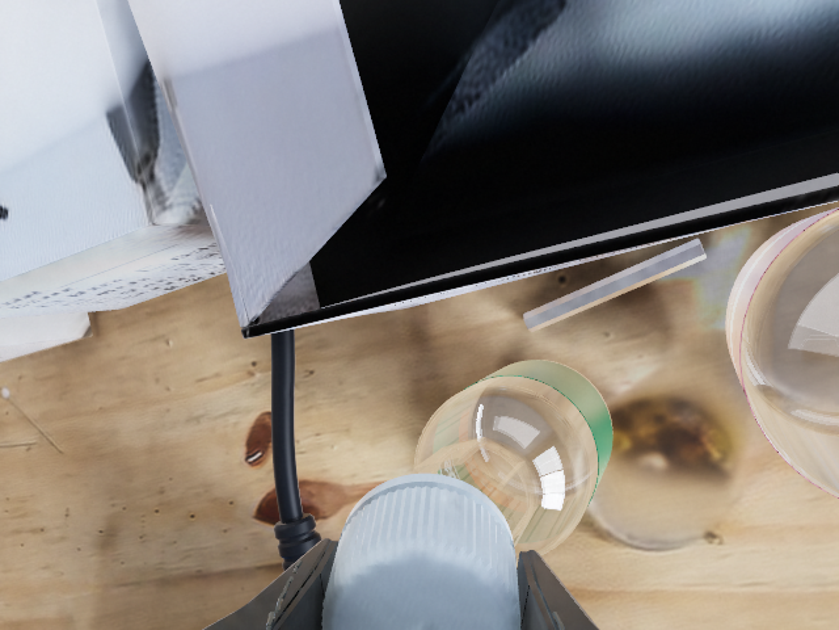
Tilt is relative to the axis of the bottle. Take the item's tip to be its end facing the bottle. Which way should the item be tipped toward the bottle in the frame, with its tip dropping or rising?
dropping
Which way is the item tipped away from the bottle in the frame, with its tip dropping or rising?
rising
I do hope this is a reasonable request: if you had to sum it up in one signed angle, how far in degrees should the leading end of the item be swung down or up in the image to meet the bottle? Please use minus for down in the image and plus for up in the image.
-11°
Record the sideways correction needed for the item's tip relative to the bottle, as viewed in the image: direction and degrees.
Right, 15°
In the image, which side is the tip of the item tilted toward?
Left
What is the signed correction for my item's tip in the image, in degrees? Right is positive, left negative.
15°
